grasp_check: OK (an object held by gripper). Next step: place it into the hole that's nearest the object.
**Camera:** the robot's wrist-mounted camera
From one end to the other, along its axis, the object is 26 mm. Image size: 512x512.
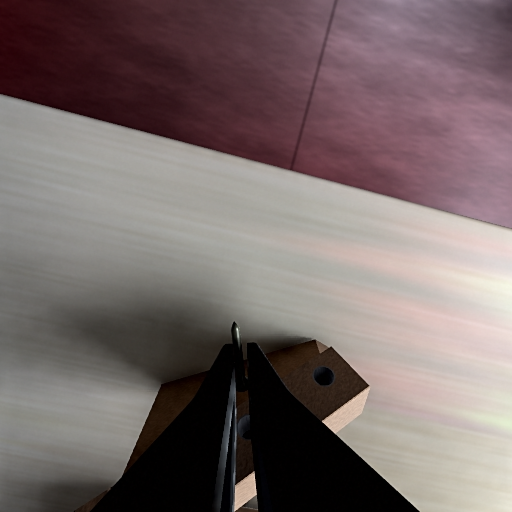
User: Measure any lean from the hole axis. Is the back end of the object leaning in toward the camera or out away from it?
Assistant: away
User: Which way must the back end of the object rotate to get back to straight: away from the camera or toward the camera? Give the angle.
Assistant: Toward the camera, 16°
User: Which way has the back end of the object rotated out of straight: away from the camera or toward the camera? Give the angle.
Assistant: Away from the camera, 16°
